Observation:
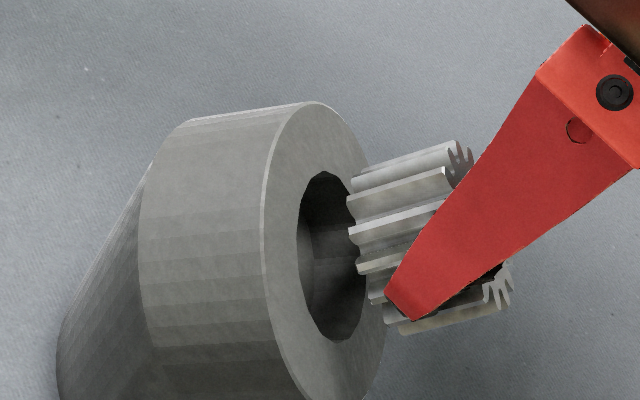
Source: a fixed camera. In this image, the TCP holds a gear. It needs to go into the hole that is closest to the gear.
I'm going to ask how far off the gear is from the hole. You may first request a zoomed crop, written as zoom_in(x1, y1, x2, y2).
zoom_in(200, 80, 520, 400)
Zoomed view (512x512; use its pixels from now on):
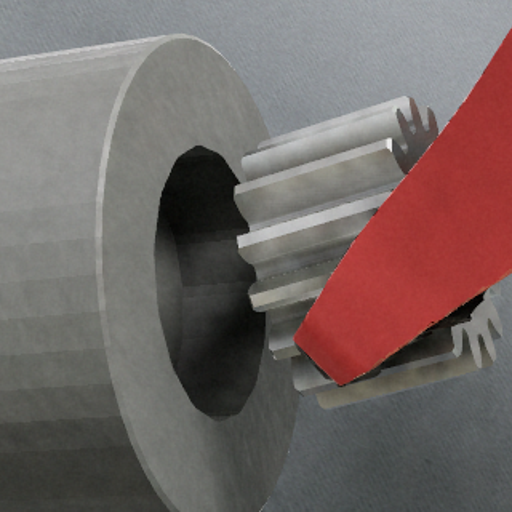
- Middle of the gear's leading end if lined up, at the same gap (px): [297, 275]

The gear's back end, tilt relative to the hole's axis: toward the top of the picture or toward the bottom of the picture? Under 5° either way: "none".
Up

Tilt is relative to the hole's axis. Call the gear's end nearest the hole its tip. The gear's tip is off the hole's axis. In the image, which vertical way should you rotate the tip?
Up
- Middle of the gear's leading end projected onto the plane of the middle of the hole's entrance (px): [212, 282]
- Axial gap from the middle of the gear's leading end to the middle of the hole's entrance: 14.1 mm
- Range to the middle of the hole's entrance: 30.3 cm
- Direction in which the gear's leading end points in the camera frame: [-0.87, 0.27, 0.40]
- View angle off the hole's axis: 66.7°
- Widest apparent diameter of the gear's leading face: 273 px
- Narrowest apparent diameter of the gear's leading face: 100 px
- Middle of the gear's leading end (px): [296, 275]
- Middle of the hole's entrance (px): [213, 282]
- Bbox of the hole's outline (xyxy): [154, 145, 265, 421]
